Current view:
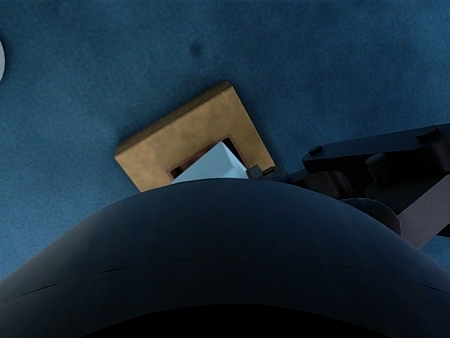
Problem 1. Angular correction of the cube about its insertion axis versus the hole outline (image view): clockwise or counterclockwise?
clockwise
